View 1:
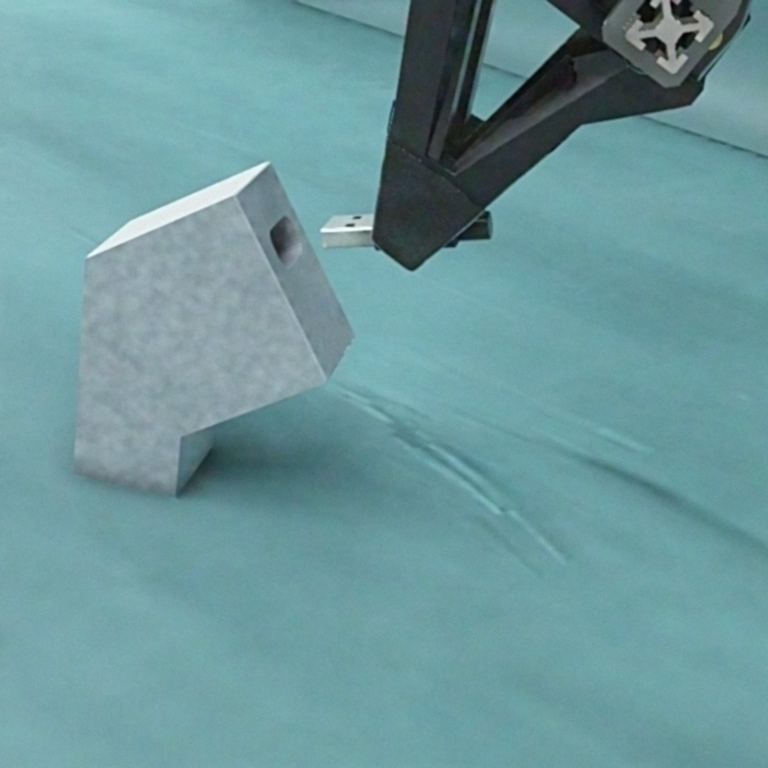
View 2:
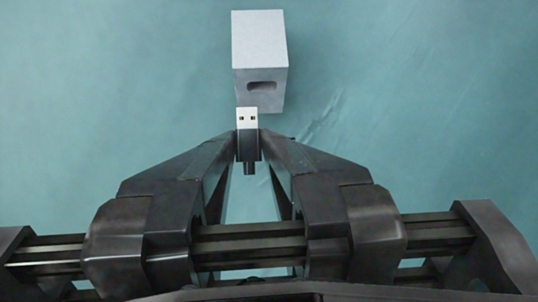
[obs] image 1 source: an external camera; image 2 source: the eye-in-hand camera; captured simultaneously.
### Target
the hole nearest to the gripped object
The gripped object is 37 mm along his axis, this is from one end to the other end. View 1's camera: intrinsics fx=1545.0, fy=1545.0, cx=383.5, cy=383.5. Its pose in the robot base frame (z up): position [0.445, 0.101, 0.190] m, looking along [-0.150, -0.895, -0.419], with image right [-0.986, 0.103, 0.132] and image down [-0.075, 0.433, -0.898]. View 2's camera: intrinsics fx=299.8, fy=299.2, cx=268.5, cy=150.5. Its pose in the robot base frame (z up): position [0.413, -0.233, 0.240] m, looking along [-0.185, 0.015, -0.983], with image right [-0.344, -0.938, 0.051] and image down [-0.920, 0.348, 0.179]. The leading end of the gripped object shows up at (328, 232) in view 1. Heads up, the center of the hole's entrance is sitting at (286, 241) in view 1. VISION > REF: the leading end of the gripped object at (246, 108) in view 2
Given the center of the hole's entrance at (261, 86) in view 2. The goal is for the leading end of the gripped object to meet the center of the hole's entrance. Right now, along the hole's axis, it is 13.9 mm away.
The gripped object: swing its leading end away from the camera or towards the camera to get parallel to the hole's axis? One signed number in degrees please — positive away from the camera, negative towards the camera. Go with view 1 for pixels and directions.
3
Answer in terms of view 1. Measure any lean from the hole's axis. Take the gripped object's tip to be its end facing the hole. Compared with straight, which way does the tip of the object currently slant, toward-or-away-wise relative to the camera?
Toward the camera
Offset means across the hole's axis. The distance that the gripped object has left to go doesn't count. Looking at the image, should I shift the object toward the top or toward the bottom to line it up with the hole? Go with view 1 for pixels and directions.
Shift it toward the top of the image.
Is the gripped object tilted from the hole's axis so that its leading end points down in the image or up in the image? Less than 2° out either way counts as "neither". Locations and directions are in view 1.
up
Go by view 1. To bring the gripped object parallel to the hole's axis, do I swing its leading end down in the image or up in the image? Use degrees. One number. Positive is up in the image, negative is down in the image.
-19
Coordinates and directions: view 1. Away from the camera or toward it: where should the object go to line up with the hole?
Away from it
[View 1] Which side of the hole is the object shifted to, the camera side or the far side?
The camera side, 8.9 mm.
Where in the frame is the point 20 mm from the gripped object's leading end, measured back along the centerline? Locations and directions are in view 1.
(415, 228)
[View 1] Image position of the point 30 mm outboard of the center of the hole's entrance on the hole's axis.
(400, 195)
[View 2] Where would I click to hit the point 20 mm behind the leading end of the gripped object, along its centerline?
(248, 144)
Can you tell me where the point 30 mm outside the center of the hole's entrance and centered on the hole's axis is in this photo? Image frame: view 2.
(264, 133)
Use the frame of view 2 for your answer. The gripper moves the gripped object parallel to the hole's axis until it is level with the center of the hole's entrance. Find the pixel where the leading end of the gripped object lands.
(246, 87)
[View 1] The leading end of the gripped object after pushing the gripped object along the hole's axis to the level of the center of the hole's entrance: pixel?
(276, 253)
